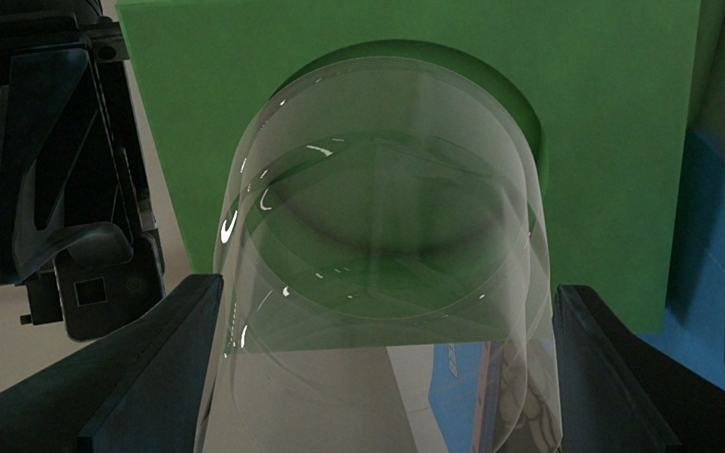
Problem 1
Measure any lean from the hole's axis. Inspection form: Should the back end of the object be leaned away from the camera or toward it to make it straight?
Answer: The back end should be leaned 7.0° away from the camera.

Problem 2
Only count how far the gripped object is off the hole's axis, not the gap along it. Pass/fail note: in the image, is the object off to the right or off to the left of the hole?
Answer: Off to the left

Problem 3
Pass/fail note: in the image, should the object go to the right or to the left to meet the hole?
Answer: To the right
